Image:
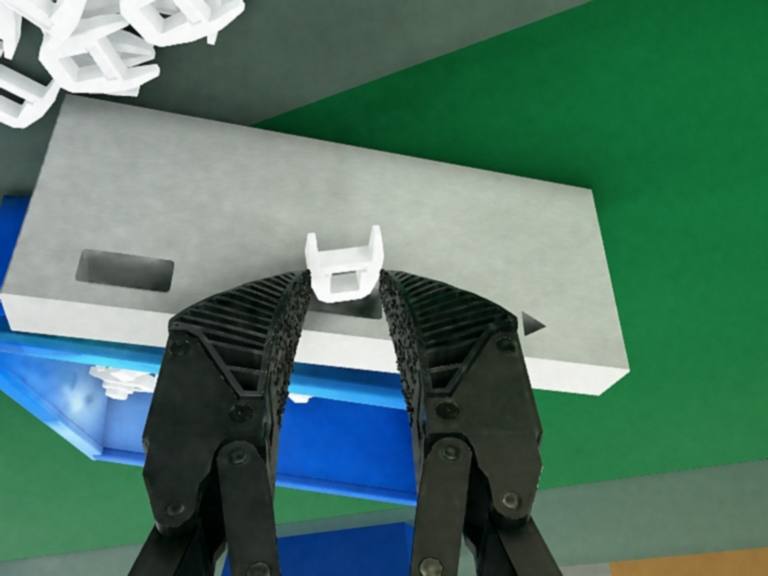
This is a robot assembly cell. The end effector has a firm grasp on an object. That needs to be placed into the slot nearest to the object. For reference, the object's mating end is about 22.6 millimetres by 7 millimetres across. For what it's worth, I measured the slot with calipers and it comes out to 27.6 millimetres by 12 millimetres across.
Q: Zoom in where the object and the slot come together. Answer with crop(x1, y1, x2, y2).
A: crop(260, 210, 400, 350)
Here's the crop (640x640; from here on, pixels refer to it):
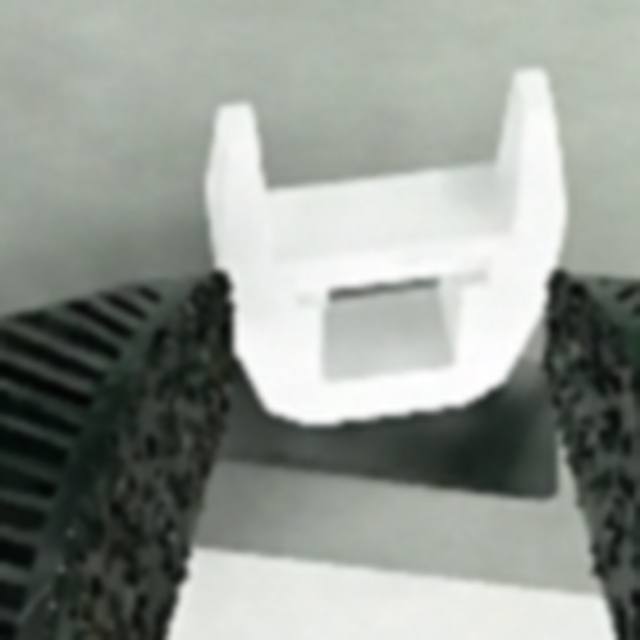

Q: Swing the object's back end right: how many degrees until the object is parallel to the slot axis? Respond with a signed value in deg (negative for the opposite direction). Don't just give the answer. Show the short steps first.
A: Leading end at (379, 379)
20 mm back along its center line: (386, 214)
If it were straight, that would be at (444, 222)
The difference has a component of 57.1 px left
At about 15.27 px/mm, that's 57.1 / 15.27 = 3.7 mm
Its back end leans asin(3.7 / 20) = 11° that way, so its leading end points right
So: 11

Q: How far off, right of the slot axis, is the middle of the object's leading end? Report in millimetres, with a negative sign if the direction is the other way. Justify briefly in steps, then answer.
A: Leading end at (379, 379), slot at (372, 407)
Gap along the axis ≈ 4.3 mm
Pushed straight in, it lands at (366, 409)
Its miss has a component of 4.9 px left
Scale that way ≈ 13.96 px/mm
Offset = 4.9 / 13.96 = 0.4 mm
So: -0.4

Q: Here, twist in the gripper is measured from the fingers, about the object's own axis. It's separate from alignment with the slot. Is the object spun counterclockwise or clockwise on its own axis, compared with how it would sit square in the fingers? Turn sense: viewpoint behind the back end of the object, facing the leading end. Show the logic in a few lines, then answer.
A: Across its leading end, its midline runs from (277, 392) to (480, 365)
Square in the fingers, that would run from (276, 378) to (482, 380)
So it's rolled about 10° counterclockwise
So: Counterclockwise

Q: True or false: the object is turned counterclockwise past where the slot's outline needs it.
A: True

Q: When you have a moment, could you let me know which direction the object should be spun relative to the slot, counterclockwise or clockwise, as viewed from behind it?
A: Clockwise
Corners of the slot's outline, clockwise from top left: (187, 311), (557, 362), (558, 503), (177, 455)
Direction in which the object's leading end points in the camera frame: [-0.07, 0.54, 0.84]
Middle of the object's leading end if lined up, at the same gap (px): (385, 376)
